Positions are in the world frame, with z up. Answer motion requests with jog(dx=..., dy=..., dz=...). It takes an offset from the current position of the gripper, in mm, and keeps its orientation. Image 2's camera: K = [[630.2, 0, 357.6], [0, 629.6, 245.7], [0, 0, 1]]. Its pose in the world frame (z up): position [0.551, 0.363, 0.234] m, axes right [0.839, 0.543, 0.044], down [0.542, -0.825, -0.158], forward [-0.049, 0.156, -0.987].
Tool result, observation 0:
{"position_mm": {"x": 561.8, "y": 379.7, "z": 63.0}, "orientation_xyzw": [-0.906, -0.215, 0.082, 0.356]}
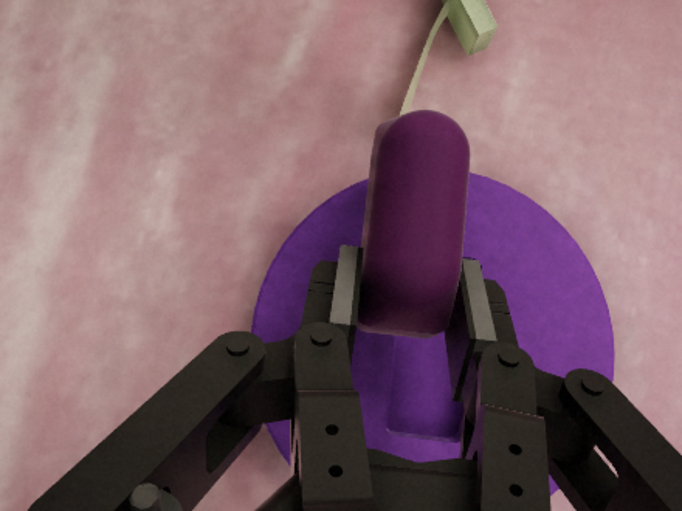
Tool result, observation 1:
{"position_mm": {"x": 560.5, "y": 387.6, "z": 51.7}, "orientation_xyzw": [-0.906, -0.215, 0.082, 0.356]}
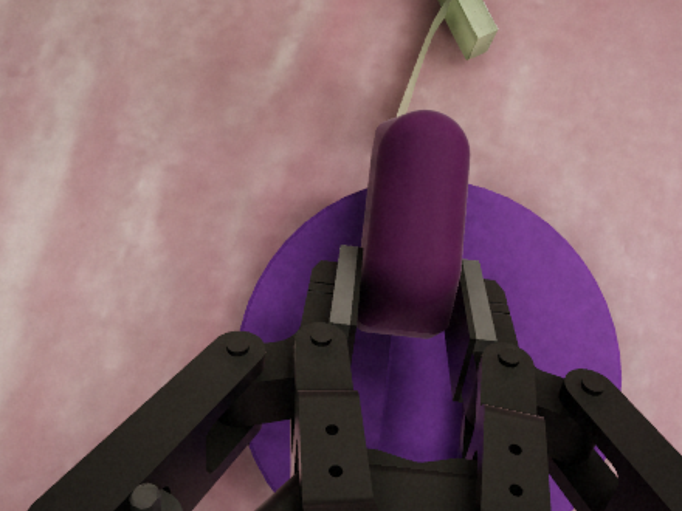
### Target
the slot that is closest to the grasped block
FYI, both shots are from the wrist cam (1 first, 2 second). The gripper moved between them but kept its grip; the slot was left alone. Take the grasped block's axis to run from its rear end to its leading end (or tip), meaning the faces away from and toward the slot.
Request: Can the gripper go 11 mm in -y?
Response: jog(dx=0.0, dy=-11.0, dz=0.0)
